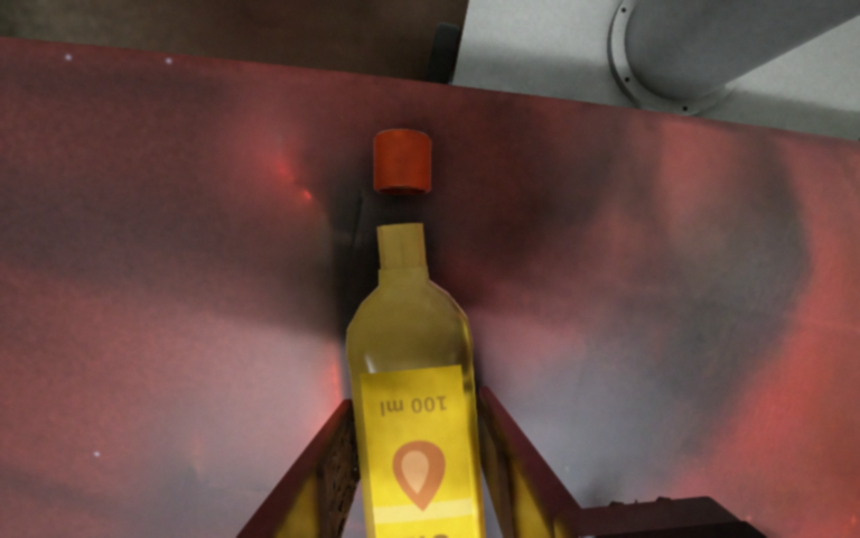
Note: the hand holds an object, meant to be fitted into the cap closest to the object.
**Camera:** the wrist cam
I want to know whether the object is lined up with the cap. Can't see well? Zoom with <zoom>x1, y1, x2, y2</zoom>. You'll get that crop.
<zoom>260, 130, 520, 390</zoom>
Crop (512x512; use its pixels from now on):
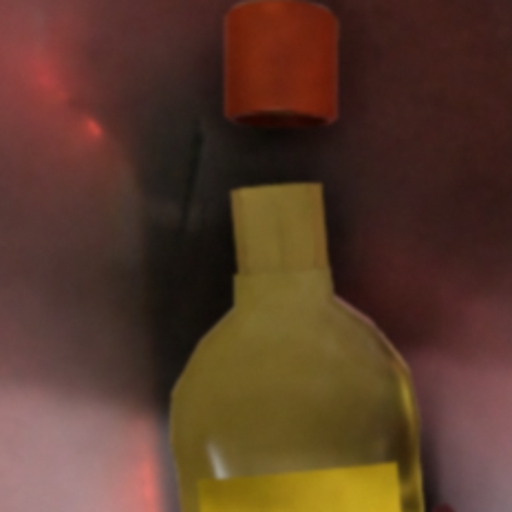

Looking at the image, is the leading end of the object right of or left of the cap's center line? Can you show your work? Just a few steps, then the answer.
Leading end at [276, 187], cap at [281, 120]
Gap along the axis ≈ 12.3 mm
Pushed straight in, it lands at [276, 115]
Its miss has a component of 5.0 px left
Scale that way ≈ 5.63 px/mm
Offset = 5.0 / 5.63 = 0.9 mm
=> left

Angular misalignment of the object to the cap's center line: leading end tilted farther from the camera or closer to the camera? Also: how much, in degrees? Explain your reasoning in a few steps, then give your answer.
Leading end at [276, 187]
50 mm back along its center line: [300, 465]
If it were straight, that would be at [274, 466]
The difference has a component of 1.1 px closer to the camera
At about 1.91 px/mm, that's 1.1 / 1.91 = 0.6 mm
Its tail end leans asin(0.6 / 50) = 1° that way, so its leading end points farther from the camera
=> farther, 1°
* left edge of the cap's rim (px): [233, 119]
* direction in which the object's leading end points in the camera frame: [-0.08, -0.99, -0.07]
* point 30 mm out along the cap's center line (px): [280, 284]
